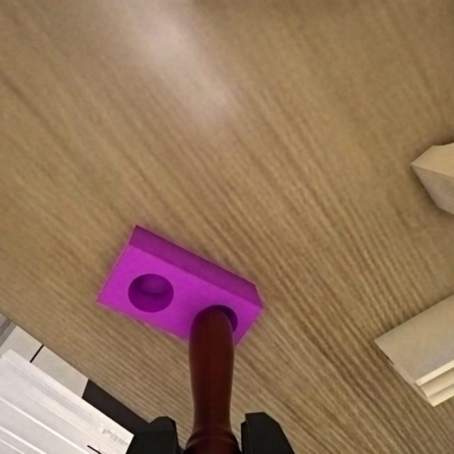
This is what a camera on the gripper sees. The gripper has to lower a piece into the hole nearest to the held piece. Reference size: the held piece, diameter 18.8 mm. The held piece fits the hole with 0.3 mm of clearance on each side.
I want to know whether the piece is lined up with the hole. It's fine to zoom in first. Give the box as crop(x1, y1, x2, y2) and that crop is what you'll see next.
crop(100, 224, 330, 454)
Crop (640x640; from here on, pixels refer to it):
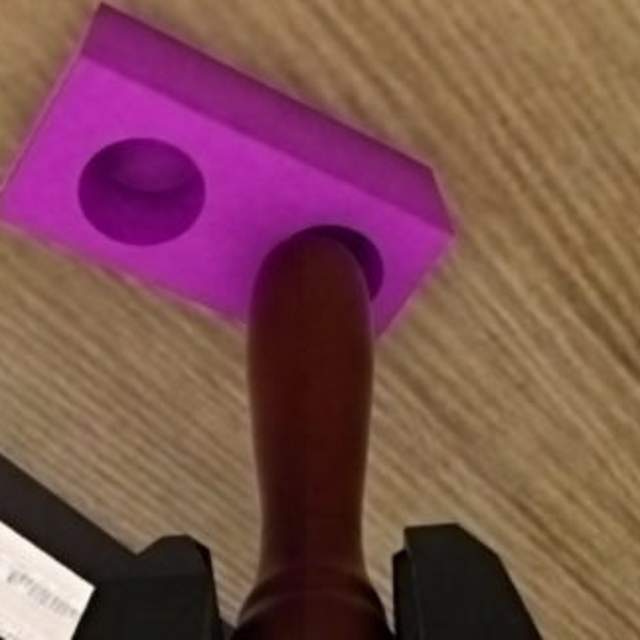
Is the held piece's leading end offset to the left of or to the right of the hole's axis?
Left
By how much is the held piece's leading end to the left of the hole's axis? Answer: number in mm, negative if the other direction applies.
+3
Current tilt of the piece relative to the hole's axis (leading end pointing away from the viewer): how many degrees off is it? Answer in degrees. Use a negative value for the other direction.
0
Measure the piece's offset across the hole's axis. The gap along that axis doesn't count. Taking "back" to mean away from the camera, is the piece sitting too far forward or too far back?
too far forward
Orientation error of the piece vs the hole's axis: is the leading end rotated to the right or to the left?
Right
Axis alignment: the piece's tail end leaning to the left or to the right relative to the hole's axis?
Left
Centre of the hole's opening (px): [325, 275]
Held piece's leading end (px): [309, 275]
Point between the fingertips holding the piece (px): [310, 591]
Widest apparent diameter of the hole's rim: 119 px
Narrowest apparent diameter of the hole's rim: 97 px
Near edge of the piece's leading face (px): [304, 231]
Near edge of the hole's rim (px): [319, 225]
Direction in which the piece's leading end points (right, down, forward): [-0.05, -0.37, 0.93]
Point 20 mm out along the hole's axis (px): [335, 361]
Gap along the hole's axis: 3 mm
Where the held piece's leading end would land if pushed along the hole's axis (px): [308, 265]
